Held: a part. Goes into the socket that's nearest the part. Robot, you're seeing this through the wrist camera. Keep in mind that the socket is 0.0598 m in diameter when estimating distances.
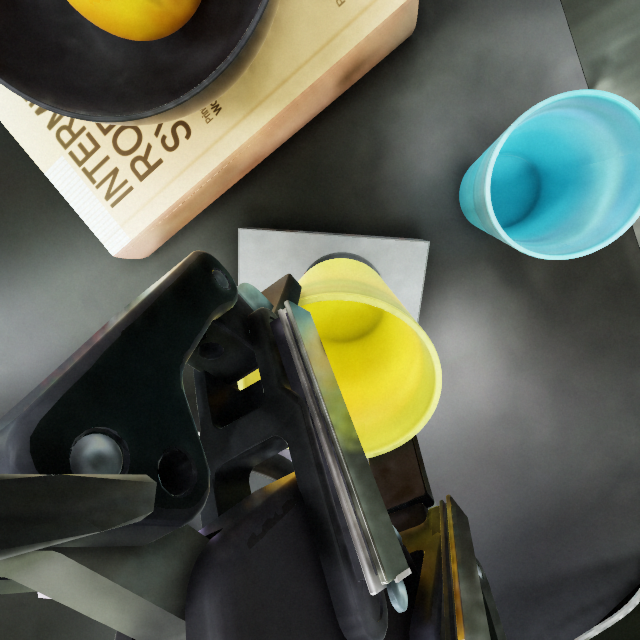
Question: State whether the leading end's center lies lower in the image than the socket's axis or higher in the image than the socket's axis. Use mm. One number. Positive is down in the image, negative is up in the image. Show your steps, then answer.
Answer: Leading end at (341, 301), socket at (341, 294)
Gap along the axis ≈ 35.9 mm
Pushed straight in, it lands at (342, 290)
Its miss has a component of 4.4 px up in the image
Scale that way ≈ 1.41 px/mm
Offset = 4.4 / 1.41 = 3.1 mm
So: -3.1
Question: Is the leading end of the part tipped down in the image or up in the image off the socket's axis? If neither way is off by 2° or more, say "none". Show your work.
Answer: Leading end at (341, 301)
50 mm back along its center line: (340, 342)
If it were straight, that would be at (338, 325)
The difference has a component of 17.0 px down in the image
At about 2.02 px/mm, that's 17.0 / 2.02 = 8.4 mm
Its back end leans asin(8.4 / 50) = 10° that way, so its leading end points up in the image
So: up
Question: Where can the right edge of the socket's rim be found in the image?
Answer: (384, 295)
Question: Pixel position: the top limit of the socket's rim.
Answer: (342, 251)
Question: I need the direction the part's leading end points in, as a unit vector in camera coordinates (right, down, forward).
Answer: [0.06, -0.43, 0.90]
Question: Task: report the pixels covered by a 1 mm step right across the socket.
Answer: 1.4
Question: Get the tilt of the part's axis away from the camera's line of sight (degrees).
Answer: 23
